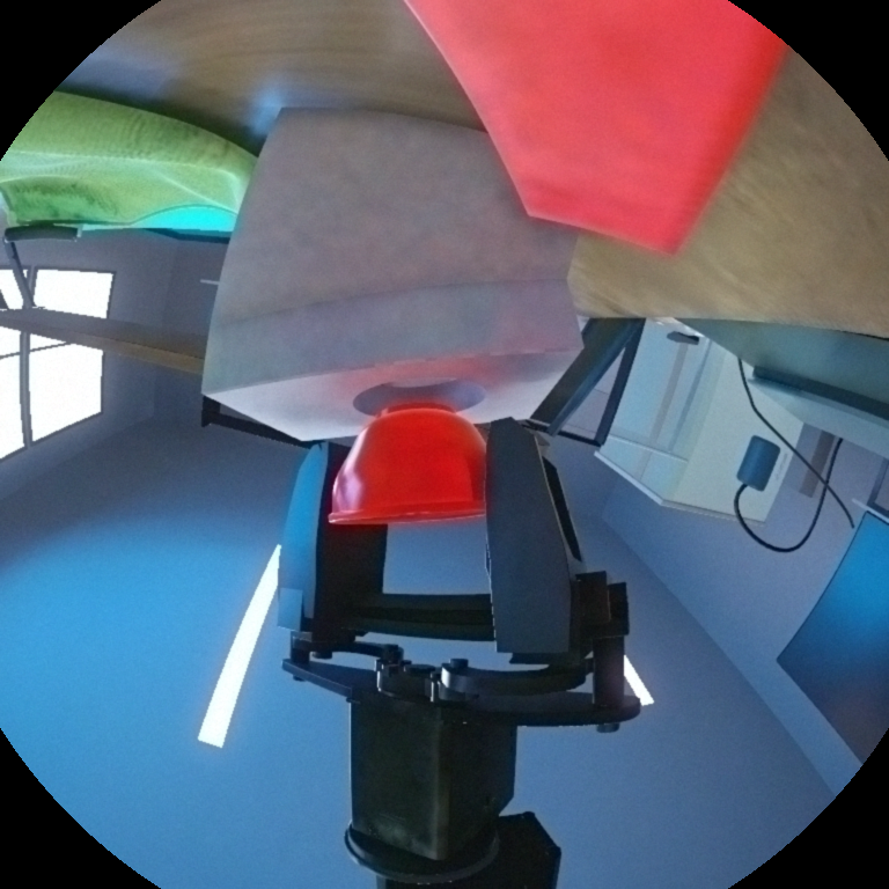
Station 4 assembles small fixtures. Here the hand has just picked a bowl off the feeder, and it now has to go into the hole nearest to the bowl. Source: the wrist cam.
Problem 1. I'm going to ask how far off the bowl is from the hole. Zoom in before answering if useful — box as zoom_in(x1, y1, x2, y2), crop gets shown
zoom_in(300, 260, 550, 510)
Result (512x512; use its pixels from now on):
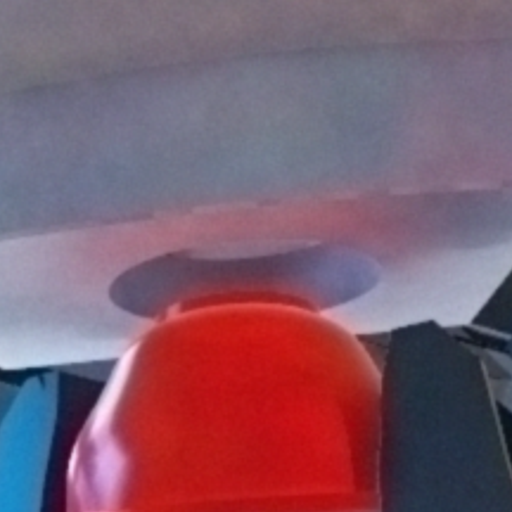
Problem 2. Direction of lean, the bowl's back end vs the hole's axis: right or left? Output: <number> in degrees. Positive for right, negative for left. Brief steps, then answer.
Leading end at (237, 320)
20 mm back along its center line: (247, 473)
If it were straight, that would be at (249, 474)
The difference has a component of 1.6 px left
At about 7.96 px/mm, that's 1.6 / 7.96 = 0.2 mm
Its back end leans asin(0.2 / 20) = 1° that way, so its leading end points right
Answer: -1
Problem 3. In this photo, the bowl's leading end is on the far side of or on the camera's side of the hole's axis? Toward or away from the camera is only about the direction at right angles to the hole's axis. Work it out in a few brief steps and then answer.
Leading end at (237, 320), hole at (245, 288)
Gap along the axis ≈ 6.4 mm
Pushed straight in, it lands at (234, 274)
Its miss has a component of 15.0 px towards the camera
Scale that way ≈ 2.19 px/mm
Offset = 15.0 / 2.19 = 6.8 mm
Answer: Camera's side
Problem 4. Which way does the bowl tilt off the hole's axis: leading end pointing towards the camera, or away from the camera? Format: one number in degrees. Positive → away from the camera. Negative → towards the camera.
4
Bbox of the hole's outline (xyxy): [108, 239, 381, 323]
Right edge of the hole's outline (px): (380, 279)
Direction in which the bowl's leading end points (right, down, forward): [-0.08, -0.97, 0.24]
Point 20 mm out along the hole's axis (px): (257, 429)
